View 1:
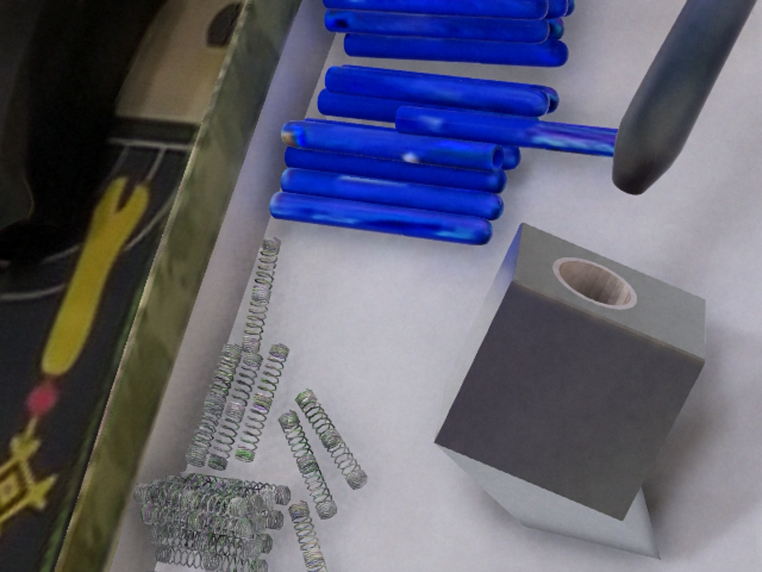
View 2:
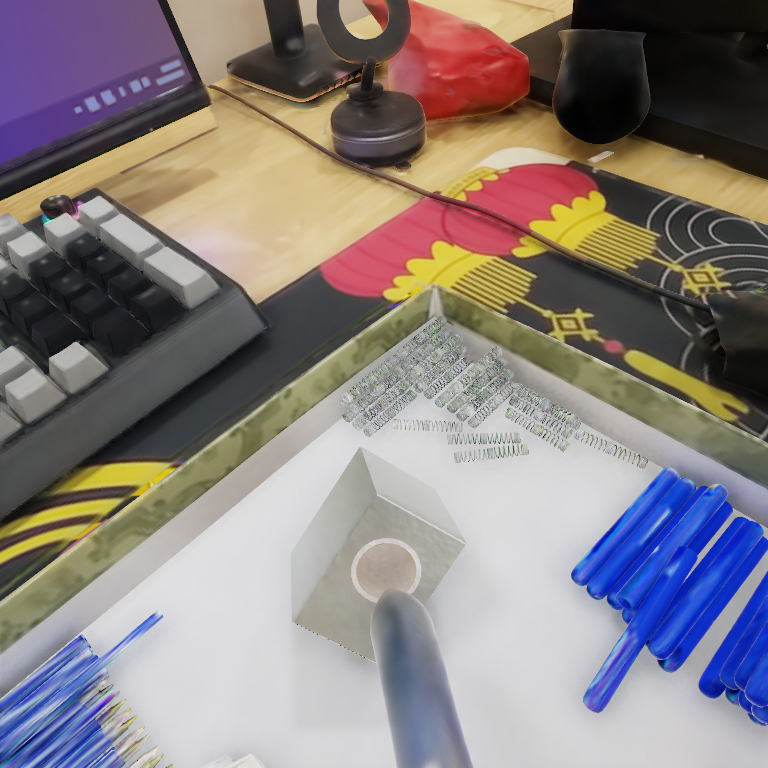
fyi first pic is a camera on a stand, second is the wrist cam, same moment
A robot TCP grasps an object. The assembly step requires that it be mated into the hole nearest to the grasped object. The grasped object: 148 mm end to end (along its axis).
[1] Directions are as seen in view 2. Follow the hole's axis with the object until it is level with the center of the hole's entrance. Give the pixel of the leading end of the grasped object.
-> (380, 554)

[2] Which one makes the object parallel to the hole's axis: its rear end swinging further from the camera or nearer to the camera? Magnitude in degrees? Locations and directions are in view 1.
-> further, 2 deg

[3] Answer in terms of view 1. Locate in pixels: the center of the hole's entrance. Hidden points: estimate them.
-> (595, 283)

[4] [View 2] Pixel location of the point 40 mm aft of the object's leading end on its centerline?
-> (425, 723)

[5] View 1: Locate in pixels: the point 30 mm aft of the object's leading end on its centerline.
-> (692, 55)

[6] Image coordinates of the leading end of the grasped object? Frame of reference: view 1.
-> (626, 188)

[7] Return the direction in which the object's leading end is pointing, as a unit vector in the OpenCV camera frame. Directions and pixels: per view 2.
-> [-0.12, -0.21, 0.97]

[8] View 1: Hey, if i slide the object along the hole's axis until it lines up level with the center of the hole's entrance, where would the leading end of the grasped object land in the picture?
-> (578, 285)

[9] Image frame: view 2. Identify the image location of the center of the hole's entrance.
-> (386, 571)

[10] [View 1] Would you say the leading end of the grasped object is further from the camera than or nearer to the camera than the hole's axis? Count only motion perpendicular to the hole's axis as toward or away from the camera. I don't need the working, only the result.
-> nearer

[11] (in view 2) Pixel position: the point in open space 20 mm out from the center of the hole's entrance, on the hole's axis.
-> (399, 613)

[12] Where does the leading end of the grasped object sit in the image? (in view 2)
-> (393, 600)

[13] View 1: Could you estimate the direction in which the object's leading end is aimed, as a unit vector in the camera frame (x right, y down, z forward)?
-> [-0.38, 0.81, 0.45]
